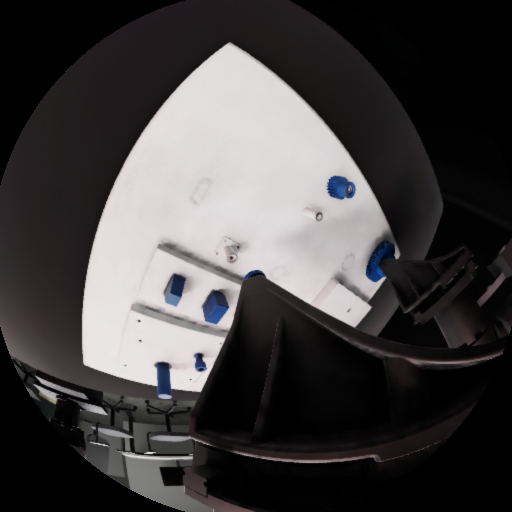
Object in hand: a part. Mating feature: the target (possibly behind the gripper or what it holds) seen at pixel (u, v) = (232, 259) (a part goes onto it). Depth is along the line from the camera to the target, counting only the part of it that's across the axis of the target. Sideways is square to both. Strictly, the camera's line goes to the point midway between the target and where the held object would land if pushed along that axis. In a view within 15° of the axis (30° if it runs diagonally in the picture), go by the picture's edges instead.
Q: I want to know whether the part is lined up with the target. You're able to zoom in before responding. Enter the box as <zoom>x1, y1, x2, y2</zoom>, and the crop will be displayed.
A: <zoom>190, 210, 290, 310</zoom>
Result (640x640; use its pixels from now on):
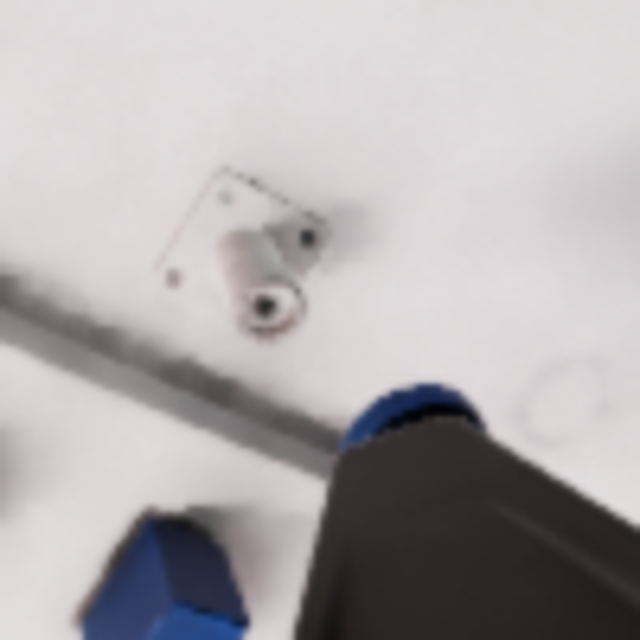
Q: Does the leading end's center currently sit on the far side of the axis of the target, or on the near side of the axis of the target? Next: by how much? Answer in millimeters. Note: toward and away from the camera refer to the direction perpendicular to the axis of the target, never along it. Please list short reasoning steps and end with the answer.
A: Leading end at (408, 443), target at (271, 313)
Gap along the axis ≈ 28.5 mm
Pushed straight on, it lands at (323, 307)
Its miss has a component of 21.0 px to the far side
Scale that way ≈ 7.56 px/mm
Offset = 21.0 / 7.56 = 2.8 mm
=> far side, 2.8 mm
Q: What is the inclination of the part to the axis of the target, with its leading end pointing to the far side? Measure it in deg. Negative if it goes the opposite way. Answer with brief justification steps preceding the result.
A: If it were straight, the part would be seen about 39° from end-on
It's seen about 43° from end-on
Its tail end leans 43 - 39 = 4° to the far side, so its leading end points to the near side
=> -4
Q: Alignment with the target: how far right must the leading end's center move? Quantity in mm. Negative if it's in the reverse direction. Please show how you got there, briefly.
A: Leading end at (408, 443), target at (271, 313)
Gap along the axis ≈ 28.5 mm
Pushed straight on, it lands at (323, 307)
Its miss has a component of 47.9 px right
Scale that way ≈ 8.83 px/mm
Offset = 47.9 / 8.83 = 5.4 mm
=> -5.4
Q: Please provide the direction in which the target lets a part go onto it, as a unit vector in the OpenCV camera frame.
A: [-0.35, -0.44, 0.83]
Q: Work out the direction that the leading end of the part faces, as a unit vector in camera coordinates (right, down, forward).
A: [-0.36, -0.49, 0.79]
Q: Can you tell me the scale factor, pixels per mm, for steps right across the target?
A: 8.9
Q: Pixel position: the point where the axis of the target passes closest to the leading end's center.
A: (346, 452)
